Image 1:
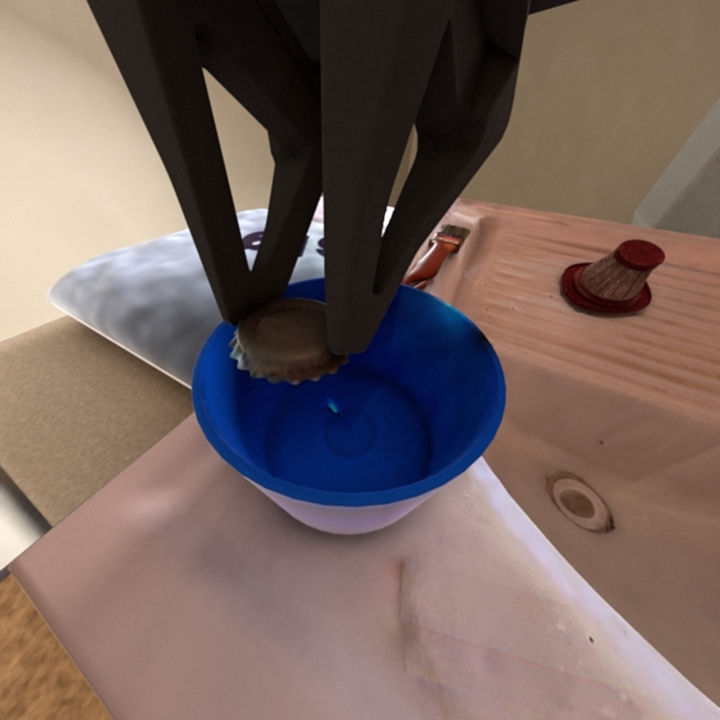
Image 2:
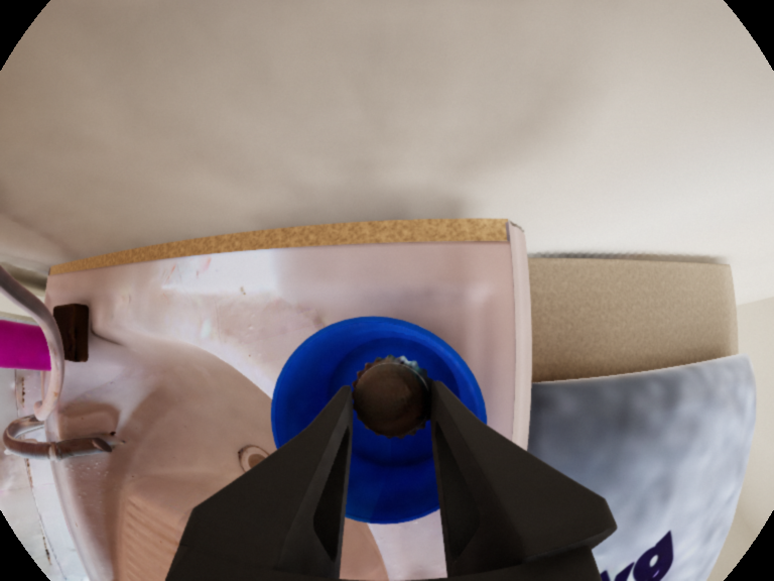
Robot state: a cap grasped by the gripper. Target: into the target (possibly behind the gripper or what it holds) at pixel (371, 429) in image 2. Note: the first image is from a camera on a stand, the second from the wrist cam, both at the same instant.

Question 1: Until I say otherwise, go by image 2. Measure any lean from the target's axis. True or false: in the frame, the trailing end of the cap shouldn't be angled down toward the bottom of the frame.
True
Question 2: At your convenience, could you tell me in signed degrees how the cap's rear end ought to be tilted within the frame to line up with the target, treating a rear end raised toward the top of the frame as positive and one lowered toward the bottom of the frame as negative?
+4°
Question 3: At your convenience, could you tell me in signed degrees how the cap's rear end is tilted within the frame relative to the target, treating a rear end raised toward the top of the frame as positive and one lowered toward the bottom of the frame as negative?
-4°
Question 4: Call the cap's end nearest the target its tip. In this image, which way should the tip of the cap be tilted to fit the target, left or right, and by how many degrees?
Left, 2 degrees
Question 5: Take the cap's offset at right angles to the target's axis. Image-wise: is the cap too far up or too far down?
Too far up
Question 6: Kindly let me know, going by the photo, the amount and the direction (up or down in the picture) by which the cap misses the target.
Up, 15.2 mm
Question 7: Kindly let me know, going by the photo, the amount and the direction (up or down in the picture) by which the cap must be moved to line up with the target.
Down, 15.2 mm
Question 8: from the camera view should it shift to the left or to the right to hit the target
to the left
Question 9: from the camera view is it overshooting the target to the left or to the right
to the right
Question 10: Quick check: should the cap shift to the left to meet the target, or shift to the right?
It should shift to the left.
